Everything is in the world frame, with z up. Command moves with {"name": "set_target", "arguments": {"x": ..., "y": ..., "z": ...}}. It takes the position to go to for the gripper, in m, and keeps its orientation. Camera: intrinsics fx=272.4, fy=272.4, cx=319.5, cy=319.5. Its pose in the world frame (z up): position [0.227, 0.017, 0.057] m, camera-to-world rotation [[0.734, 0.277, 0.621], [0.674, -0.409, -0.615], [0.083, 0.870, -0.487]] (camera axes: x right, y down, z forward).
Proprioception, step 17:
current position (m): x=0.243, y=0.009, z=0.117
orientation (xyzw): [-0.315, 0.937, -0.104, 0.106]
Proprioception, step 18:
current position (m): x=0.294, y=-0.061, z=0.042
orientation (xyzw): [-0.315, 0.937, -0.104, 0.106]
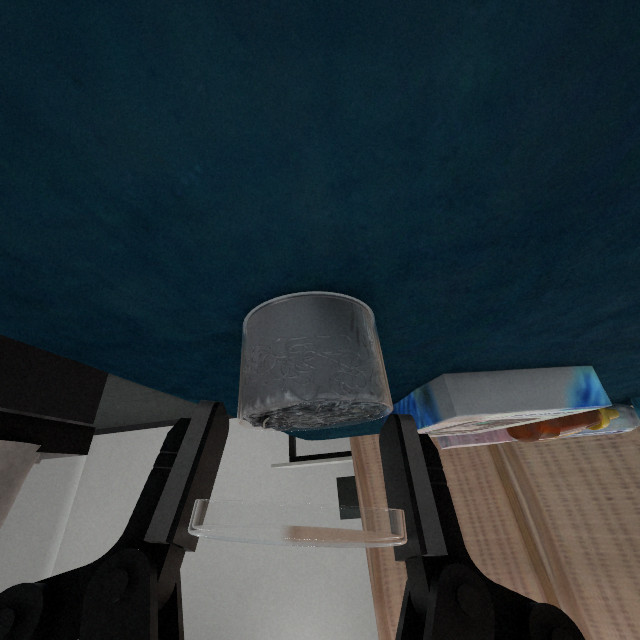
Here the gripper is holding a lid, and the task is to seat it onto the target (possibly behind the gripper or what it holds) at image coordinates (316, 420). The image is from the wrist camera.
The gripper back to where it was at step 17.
{"name": "set_target", "arguments": {"x": 0.243, "y": 0.009, "z": 0.117}}
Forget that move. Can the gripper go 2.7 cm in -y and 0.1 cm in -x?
{"name": "set_target", "arguments": {"x": 0.293, "y": -0.088, "z": 0.042}}
